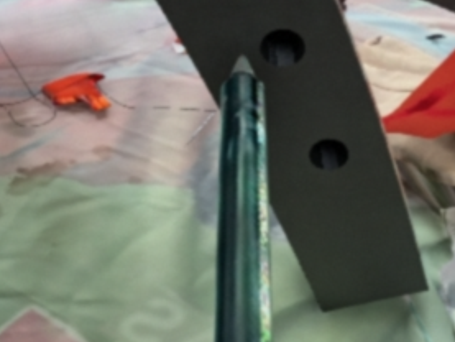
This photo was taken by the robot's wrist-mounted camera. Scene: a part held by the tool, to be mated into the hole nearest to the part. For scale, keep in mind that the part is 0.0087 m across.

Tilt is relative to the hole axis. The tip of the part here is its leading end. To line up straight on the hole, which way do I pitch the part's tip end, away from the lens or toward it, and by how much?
Away from the lens, 8°

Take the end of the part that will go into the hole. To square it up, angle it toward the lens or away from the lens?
Away from the lens

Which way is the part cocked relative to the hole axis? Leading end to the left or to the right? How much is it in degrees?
0°

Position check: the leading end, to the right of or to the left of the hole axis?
Left

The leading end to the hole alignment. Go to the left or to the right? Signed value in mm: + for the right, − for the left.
+9

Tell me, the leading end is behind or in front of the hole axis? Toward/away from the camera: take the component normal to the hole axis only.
In front

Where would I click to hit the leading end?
x=242, y=55

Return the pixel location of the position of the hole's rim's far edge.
x=283, y=66

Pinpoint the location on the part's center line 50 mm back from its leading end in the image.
x=243, y=203

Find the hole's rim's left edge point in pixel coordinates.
x=259, y=48

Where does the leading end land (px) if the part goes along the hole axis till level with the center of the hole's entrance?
x=242, y=46

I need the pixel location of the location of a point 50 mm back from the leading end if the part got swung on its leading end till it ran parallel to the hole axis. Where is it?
x=240, y=172
